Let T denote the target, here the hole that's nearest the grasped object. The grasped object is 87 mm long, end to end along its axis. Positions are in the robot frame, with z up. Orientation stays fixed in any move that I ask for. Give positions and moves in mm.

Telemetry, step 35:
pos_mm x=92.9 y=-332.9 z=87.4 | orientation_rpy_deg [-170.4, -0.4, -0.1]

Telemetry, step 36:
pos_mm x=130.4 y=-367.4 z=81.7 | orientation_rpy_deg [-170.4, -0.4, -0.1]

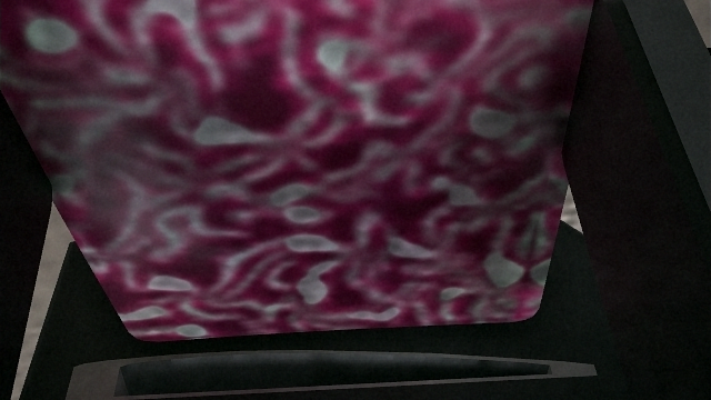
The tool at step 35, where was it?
x=92.9 y=-332.9 z=87.4
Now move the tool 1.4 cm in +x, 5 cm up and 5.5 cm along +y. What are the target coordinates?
x=144.4 y=-312.4 z=131.7
